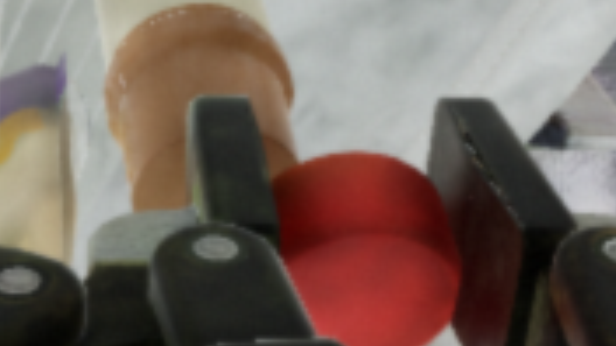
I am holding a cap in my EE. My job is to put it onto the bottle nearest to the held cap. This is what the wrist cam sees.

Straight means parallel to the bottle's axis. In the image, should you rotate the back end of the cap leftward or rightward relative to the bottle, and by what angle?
Rightward, 4°
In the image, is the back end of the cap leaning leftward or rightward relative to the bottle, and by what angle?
Leftward, 4°
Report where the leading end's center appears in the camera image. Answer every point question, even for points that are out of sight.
(341,228)
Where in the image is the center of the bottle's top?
(217,195)
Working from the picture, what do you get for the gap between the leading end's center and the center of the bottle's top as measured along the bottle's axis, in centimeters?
1.2 cm
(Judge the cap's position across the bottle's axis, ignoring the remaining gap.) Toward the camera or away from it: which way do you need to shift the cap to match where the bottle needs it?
Away
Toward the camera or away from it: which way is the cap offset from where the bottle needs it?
Toward
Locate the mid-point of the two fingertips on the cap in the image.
(330,168)
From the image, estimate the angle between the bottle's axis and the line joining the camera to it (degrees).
44°
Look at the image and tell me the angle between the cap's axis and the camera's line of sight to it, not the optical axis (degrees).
46°
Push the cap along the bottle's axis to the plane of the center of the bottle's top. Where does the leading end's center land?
(324,164)
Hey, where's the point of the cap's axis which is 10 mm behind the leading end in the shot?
(351,289)
